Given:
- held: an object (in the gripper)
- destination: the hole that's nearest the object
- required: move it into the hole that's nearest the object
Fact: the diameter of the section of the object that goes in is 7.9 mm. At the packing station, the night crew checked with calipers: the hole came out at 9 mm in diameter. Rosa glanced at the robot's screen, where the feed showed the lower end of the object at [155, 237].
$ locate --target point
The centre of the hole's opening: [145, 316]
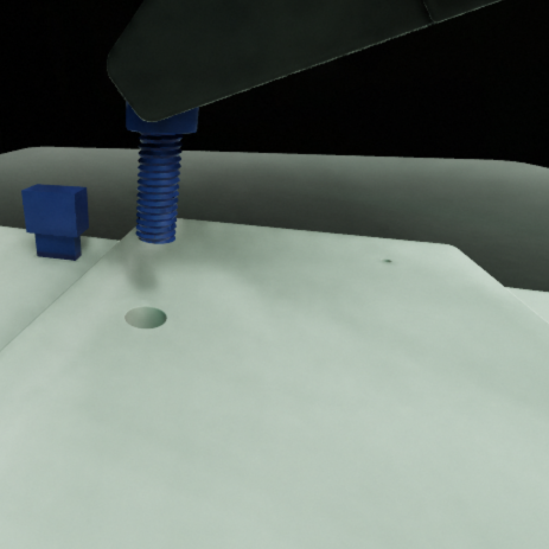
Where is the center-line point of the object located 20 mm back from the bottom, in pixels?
[161, 130]

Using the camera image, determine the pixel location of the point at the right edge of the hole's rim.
[166, 317]

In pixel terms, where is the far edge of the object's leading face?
[155, 230]

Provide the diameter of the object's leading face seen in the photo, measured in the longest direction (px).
40 px

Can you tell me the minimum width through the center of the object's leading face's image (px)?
14 px

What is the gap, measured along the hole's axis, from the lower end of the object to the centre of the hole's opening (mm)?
18.7 mm

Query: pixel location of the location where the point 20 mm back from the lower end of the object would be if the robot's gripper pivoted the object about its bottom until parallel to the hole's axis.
[157, 130]

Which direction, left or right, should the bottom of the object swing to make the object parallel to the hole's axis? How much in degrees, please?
right, 1.6 degrees

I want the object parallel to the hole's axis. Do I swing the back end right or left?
left
